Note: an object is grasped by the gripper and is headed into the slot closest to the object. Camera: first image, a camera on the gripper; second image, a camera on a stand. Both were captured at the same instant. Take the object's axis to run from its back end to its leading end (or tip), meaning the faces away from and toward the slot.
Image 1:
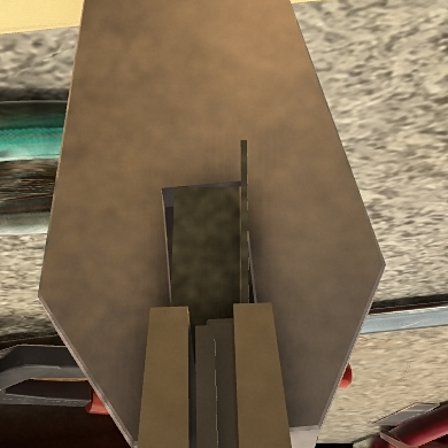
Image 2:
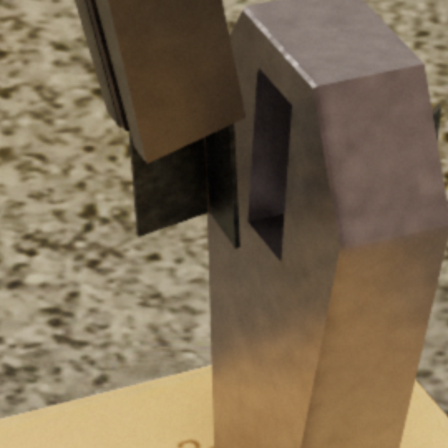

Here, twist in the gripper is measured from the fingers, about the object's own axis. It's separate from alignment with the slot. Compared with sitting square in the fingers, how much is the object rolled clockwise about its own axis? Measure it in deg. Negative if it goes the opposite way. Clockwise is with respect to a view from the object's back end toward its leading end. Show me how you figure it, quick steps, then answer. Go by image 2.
Across its leading end, its midline runs from [219, 95] to [226, 227]
Square in the fingers, that would run from [217, 93] to [227, 229]
So it's rolled about 2° clockwise
Final answer: 2

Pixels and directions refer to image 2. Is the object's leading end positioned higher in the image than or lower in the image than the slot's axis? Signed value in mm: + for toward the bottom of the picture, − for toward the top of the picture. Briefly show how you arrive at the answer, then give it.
Leading end at [222, 162], slot at [269, 164]
Gap along the axis ≈ 7.5 mm
Pushed straight in, it lands at [270, 152]
Its miss has a component of 12.1 px toward the top of the picture
Scale that way ≈ 7.07 px/mm
Offset = 12.1 / 7.07 = 1.7 mm
Final answer: -1.7

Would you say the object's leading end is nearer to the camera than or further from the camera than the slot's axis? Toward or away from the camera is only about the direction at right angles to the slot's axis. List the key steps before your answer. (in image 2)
Image 2: leading end at [222, 162], slot at [269, 164]
Image 1: leading end at [210, 278], slot at [211, 279]
Let g be the gap along the axis, d the offset away from image 2's camera, and s the offset downward in image 2
s ≈ -1.7 mm
In image 2 it looks 6.3 mm out along the axis: 0.92 g + 0.39 d = 6.3
In image 1 it looks -0.1 mm across the axis (right is positive): 0.79 d - 0.61 s = -0.1
Solving: g = 7.5 mm, d = -1.4 mm
Final answer: nearer

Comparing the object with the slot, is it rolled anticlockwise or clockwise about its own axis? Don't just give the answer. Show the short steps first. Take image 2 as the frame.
Across its leading end, its midline runs from [219, 95] to [226, 227]
Matched to the slot, that would run from [215, 90] to [229, 232]
So it's rolled about 6° clockwise
Final answer: clockwise

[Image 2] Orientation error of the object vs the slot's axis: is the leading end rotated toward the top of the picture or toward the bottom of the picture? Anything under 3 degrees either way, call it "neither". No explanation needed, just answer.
up

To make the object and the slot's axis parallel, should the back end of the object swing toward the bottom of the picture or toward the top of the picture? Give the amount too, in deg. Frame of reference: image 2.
up, 6 degrees

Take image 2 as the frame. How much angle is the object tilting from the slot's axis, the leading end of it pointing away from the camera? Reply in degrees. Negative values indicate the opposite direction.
-5
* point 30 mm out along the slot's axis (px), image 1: [204, 191]
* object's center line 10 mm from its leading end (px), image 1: [207, 239]
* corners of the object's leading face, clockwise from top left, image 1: [174, 189], [247, 189], [249, 376], [168, 375]
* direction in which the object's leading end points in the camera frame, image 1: [0.07, 0.60, 0.80]
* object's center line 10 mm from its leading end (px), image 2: [157, 184]
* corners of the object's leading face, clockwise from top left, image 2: [204, 75], [234, 115], [240, 247], [212, 207]
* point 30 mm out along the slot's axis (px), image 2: [73, 207]
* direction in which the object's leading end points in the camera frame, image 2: [0.89, -0.32, 0.34]
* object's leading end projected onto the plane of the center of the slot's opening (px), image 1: [211, 296]

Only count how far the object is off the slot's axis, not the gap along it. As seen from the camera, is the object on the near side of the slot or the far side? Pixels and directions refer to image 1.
near

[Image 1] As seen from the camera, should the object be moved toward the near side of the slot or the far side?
far
